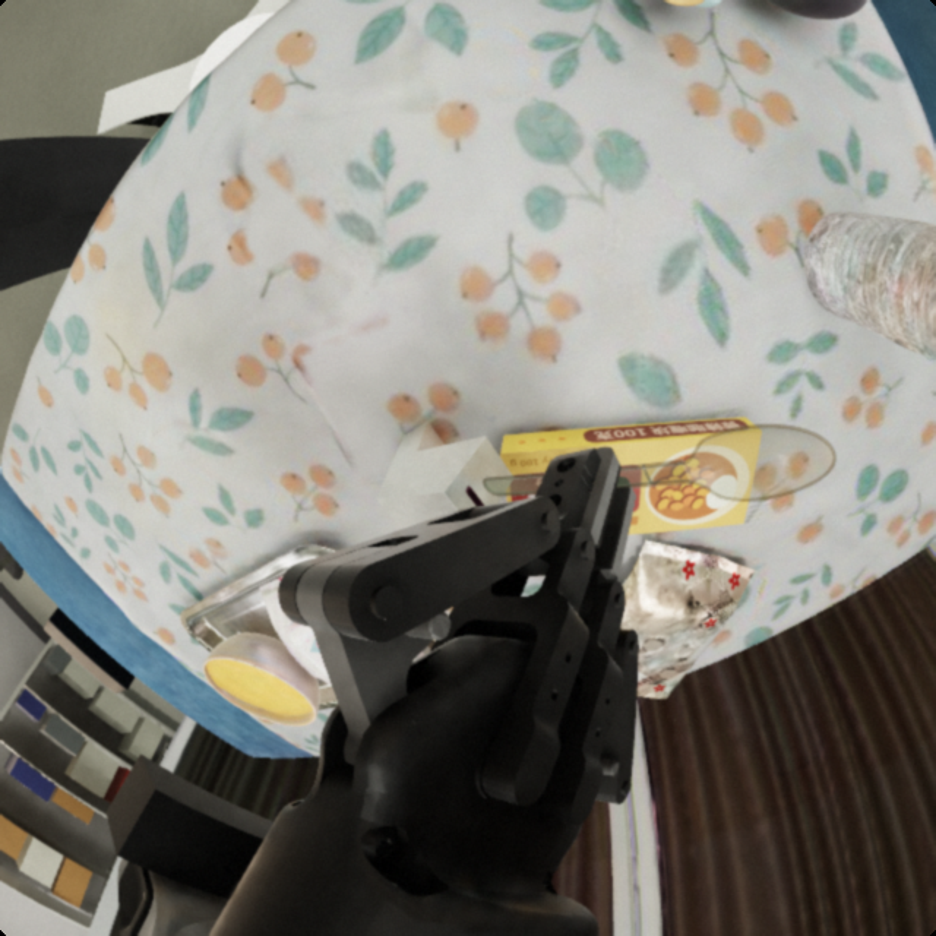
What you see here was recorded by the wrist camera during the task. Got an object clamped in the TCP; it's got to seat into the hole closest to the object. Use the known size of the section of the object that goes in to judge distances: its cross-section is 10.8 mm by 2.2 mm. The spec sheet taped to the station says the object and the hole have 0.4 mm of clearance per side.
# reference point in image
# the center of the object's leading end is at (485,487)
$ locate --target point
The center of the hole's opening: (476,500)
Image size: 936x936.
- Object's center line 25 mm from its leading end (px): (532,483)
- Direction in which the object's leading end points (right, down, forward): [-0.68, 0.09, 0.72]
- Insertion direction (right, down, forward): [-0.67, 0.11, 0.73]

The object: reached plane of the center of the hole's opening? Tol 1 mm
Yes
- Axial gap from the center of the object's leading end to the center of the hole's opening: 0 mm
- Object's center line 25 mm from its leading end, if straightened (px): (531,482)
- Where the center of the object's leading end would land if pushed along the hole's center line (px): (485,487)

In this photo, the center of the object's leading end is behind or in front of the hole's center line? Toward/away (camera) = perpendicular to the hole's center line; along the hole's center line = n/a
Behind

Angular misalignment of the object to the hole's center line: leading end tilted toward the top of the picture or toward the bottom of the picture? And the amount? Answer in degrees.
1.0 degrees up

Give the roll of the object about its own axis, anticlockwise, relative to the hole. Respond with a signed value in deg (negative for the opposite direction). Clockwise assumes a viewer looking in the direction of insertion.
2.6
